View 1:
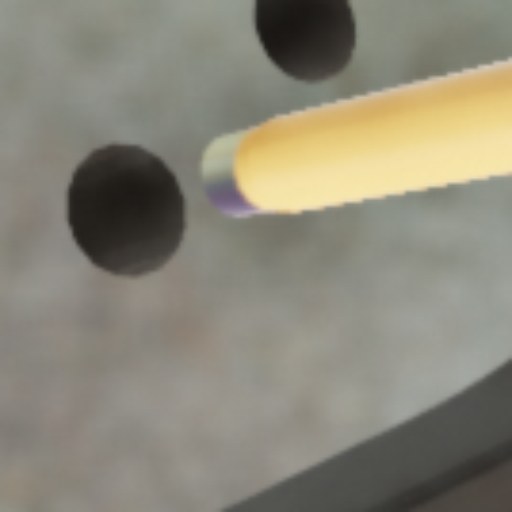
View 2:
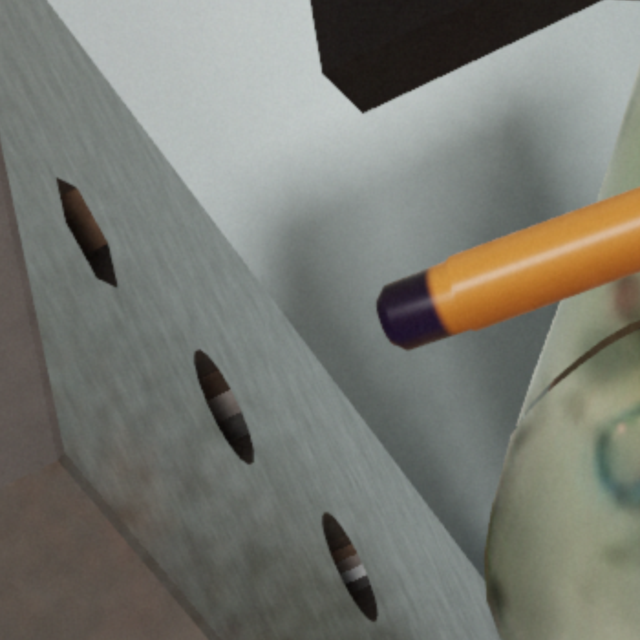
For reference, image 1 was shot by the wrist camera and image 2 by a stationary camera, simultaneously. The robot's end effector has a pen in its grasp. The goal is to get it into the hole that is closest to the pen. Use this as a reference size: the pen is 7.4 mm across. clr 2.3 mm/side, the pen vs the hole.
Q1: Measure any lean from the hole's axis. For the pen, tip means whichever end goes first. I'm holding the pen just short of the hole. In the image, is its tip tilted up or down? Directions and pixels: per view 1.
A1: Up
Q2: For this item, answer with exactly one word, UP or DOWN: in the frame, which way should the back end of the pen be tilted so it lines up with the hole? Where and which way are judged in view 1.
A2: UP
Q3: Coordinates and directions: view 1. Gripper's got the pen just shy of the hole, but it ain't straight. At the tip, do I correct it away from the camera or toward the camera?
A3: Away
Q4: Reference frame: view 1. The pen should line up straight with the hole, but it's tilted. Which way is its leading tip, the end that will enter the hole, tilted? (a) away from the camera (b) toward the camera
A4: b
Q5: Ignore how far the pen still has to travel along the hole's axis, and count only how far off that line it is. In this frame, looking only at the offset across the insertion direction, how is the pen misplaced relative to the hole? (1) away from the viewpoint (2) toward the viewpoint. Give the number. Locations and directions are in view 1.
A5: 2
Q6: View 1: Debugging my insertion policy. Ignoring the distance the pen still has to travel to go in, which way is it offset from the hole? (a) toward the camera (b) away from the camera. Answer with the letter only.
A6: a
